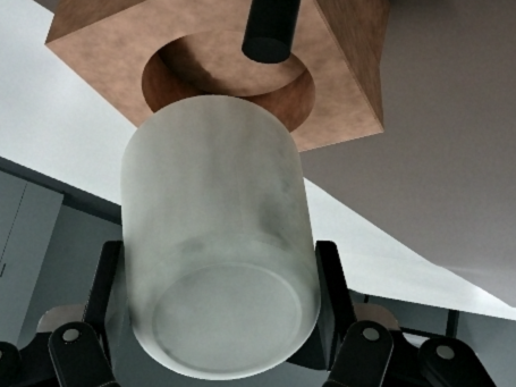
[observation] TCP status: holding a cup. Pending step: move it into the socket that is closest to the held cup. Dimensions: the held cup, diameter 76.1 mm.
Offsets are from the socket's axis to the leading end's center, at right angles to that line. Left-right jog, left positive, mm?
-3 mm
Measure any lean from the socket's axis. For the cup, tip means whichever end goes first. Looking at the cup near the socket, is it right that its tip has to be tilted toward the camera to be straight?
Yes
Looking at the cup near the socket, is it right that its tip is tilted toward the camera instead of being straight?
No
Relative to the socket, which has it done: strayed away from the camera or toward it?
away
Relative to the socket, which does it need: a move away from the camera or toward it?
toward
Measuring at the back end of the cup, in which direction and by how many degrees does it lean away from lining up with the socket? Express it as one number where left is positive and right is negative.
-7°
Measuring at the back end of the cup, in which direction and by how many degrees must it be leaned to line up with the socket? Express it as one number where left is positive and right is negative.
+7°
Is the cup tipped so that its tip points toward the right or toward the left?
Its tip points toward the left.
